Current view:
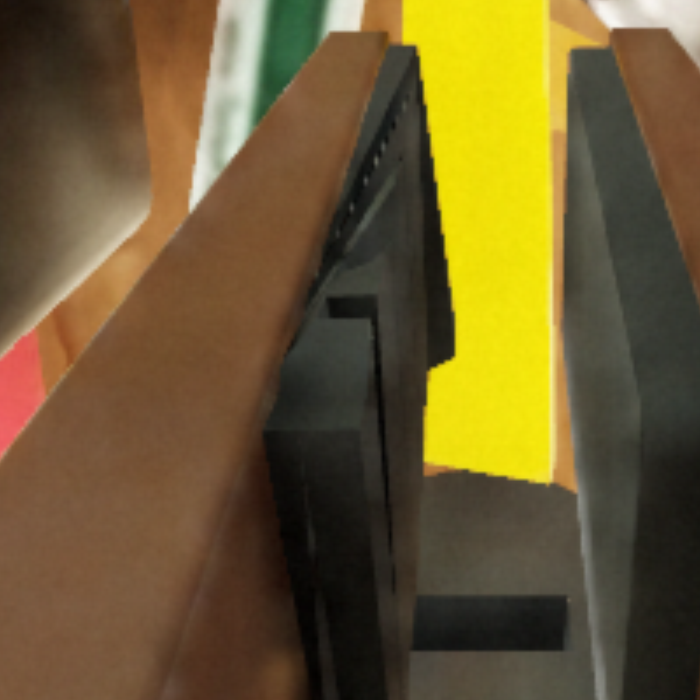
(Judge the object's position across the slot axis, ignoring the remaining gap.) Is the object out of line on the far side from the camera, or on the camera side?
On the far side from the camera, 4 mm.
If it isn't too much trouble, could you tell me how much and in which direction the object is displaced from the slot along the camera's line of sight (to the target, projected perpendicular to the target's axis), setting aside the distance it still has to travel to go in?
4 mm away from the camera
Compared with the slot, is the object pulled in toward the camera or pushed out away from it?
Pushed out
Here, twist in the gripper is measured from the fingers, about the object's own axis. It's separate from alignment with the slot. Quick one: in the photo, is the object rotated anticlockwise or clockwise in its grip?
It's rotated clockwise in its grip.
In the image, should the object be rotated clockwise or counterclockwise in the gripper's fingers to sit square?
counterclockwise
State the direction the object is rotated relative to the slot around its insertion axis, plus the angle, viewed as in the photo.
clockwise, 11.7°
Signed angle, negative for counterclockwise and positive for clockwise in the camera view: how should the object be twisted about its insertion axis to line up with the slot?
-11.7°
